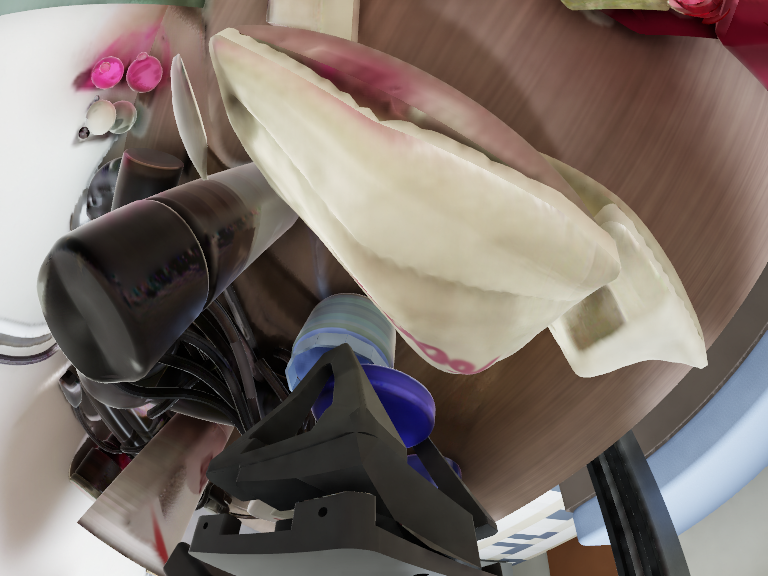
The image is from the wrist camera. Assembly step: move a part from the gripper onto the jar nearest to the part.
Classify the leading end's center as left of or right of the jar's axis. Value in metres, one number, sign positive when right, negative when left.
0.0216
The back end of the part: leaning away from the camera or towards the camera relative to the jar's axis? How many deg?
Away, 7°
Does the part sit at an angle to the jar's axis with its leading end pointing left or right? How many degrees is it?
Right, 1°
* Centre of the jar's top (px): (335, 385)
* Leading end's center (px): (375, 401)
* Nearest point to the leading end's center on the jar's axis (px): (332, 394)
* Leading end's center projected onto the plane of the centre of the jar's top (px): (377, 392)
